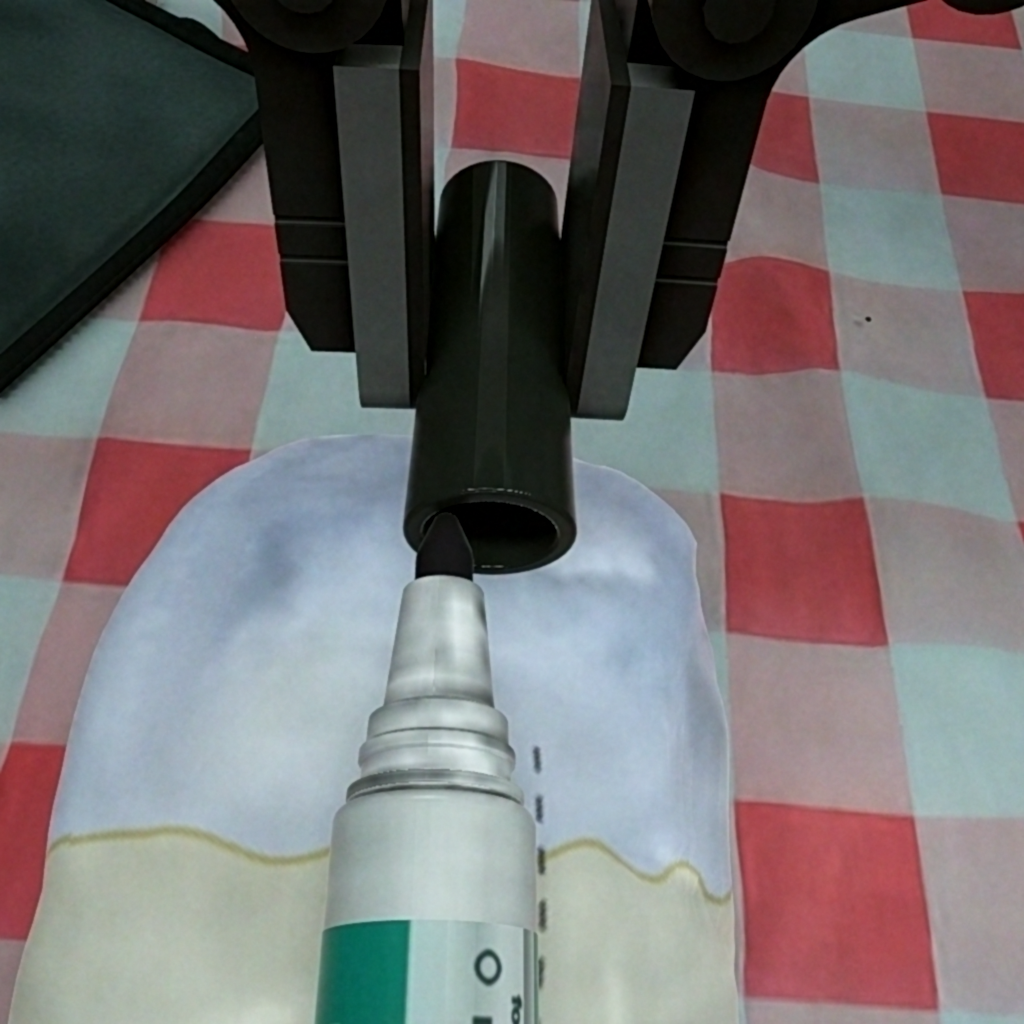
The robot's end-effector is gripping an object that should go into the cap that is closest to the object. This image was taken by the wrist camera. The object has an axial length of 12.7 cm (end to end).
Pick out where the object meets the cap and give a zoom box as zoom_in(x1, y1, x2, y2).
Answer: zoom_in(240, 360, 670, 790)
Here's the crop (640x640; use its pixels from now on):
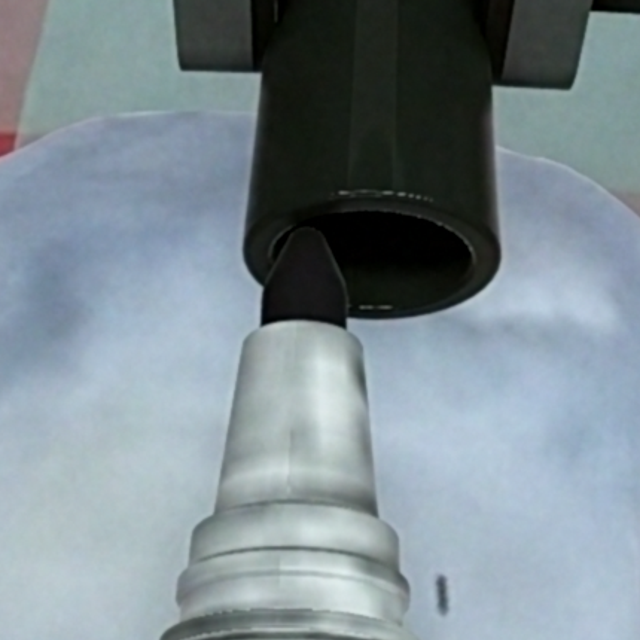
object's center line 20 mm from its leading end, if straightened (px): [291, 552]
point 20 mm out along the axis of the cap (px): [363, 573]
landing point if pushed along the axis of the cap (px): [307, 230]
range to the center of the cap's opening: 9.9 cm
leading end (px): [307, 232]

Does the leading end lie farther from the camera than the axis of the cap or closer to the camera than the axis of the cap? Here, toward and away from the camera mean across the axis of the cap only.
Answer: closer
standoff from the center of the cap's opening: 0.2 mm
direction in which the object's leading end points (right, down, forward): [0.00, -0.87, 0.49]

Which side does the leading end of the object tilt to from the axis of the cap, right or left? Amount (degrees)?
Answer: left, 0.7°

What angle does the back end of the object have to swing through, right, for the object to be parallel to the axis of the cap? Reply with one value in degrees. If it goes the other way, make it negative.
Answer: -0.7
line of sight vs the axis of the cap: 61.3°
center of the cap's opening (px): [371, 263]
